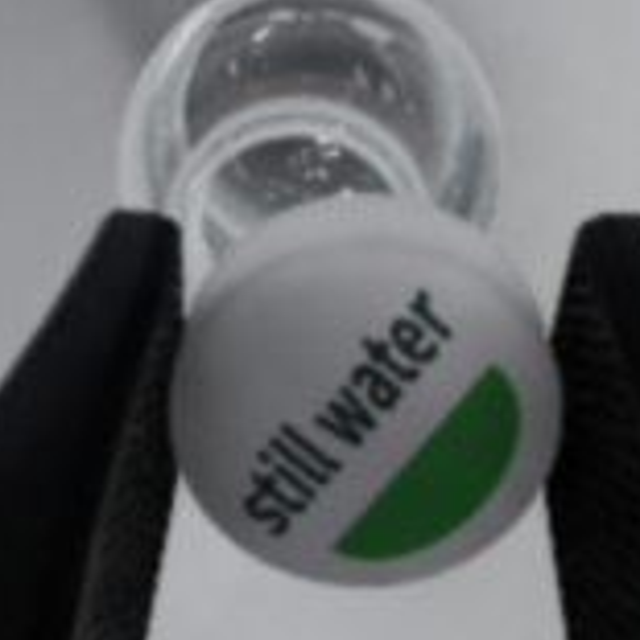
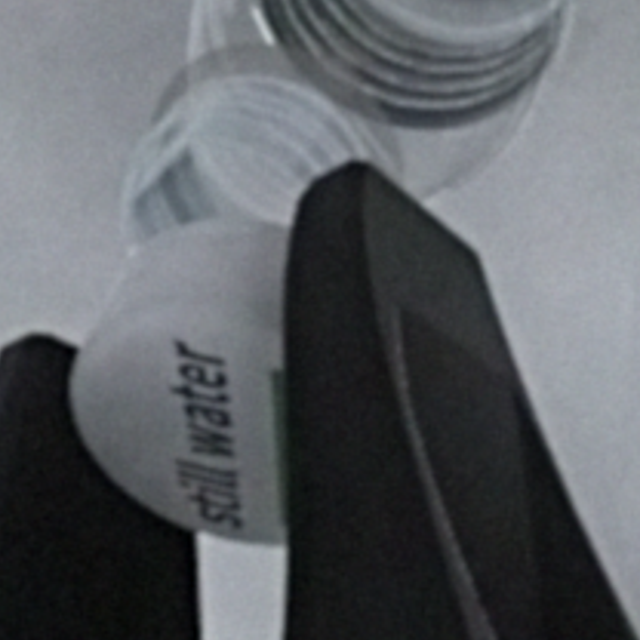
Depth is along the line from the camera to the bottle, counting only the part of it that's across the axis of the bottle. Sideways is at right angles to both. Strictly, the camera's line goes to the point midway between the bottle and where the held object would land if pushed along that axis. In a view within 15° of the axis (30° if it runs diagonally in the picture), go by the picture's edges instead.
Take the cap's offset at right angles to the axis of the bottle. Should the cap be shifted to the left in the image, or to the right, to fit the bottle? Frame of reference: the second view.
It should be shifted to the left.
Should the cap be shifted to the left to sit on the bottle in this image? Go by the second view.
Yes
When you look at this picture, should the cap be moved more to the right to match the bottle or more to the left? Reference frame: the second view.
left
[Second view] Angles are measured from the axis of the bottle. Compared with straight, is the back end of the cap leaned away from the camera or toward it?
Away from the camera
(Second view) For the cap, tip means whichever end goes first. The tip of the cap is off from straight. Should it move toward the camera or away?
away
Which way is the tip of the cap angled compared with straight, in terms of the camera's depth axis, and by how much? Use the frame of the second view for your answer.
Toward the camera, 4°
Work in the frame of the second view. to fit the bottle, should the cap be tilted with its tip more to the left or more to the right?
right
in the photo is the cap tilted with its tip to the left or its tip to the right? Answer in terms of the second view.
left
